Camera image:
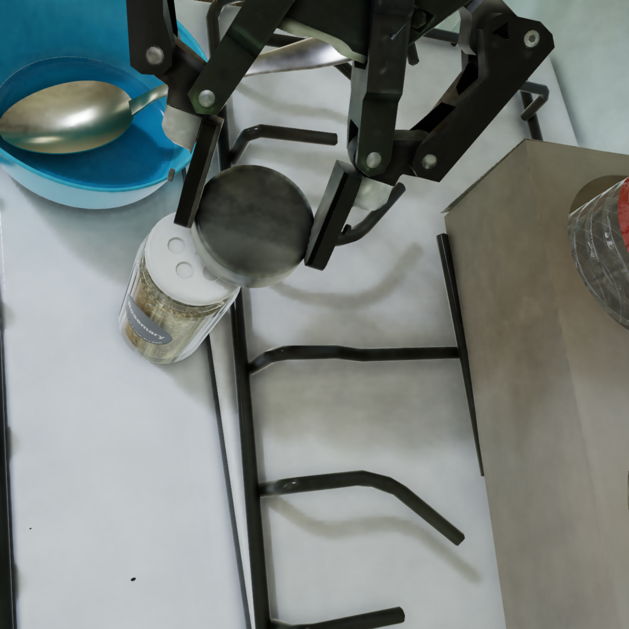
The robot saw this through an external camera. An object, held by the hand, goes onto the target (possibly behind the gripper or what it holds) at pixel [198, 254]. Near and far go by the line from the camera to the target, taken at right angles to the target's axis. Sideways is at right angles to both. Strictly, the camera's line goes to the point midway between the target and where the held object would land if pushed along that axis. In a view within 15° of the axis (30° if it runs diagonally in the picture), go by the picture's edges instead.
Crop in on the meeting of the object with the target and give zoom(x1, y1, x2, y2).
zoom(120, 140, 390, 410)
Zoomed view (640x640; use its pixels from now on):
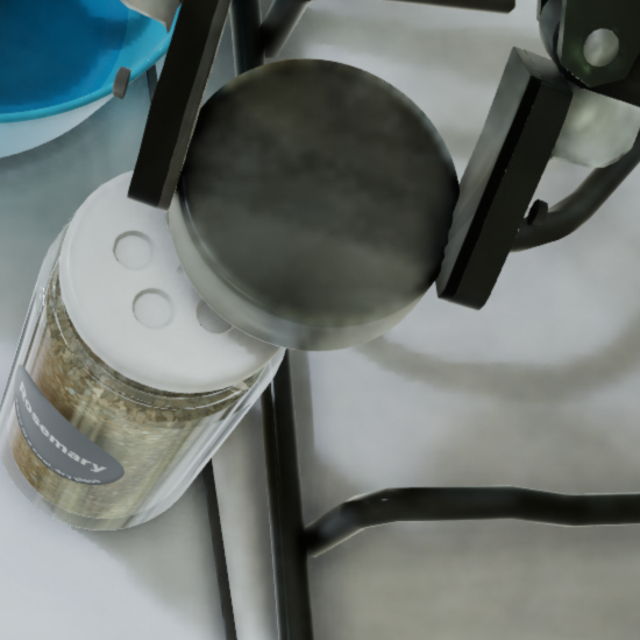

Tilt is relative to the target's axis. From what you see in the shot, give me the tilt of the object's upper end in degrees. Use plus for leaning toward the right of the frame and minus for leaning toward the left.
-3°

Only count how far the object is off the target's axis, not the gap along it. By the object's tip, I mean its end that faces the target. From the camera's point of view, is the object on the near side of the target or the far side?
The far side.

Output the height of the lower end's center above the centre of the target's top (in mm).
5.6 mm

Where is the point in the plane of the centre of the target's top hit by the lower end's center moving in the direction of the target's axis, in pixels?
(298,235)

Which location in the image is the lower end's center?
(307,221)

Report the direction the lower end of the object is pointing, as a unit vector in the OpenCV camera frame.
[-0.28, 0.26, 0.92]

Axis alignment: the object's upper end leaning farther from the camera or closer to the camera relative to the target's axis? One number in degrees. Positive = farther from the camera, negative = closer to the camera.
-5

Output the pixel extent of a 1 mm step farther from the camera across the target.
5.6

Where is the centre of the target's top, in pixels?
(185,270)

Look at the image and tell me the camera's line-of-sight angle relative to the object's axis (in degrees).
25°

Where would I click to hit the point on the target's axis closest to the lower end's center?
(193,257)
